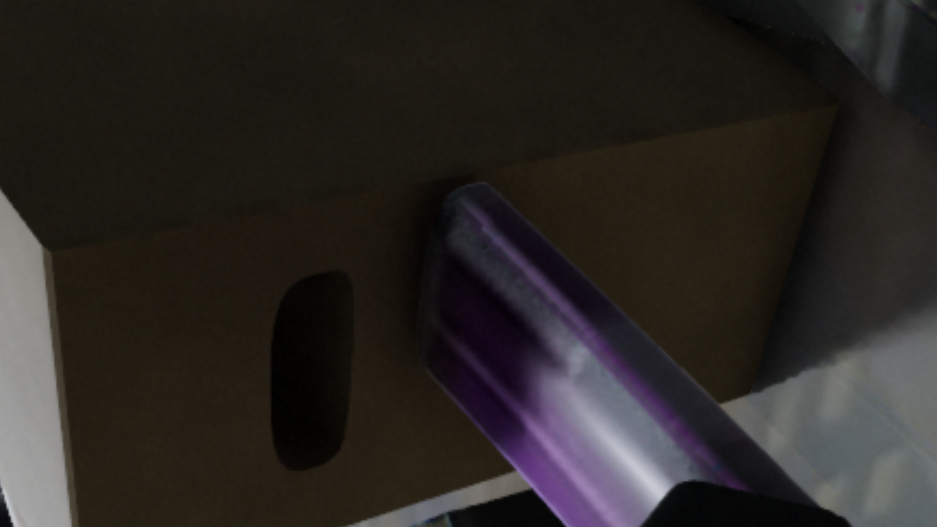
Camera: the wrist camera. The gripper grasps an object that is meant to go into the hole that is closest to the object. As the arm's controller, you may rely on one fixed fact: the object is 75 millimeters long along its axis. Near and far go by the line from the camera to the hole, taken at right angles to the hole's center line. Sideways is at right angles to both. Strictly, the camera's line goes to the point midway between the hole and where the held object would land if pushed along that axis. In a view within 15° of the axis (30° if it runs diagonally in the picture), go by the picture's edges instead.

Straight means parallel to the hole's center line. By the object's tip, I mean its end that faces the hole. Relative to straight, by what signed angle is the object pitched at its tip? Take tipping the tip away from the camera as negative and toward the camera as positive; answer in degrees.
+3°

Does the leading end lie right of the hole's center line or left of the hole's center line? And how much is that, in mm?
Right, 17.1 mm

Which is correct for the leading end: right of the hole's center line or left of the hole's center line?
Right
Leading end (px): (449,278)
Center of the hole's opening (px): (311,377)
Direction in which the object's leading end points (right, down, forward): [-0.59, -0.67, 0.45]
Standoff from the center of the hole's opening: 1.6 mm
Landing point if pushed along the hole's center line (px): (441,270)
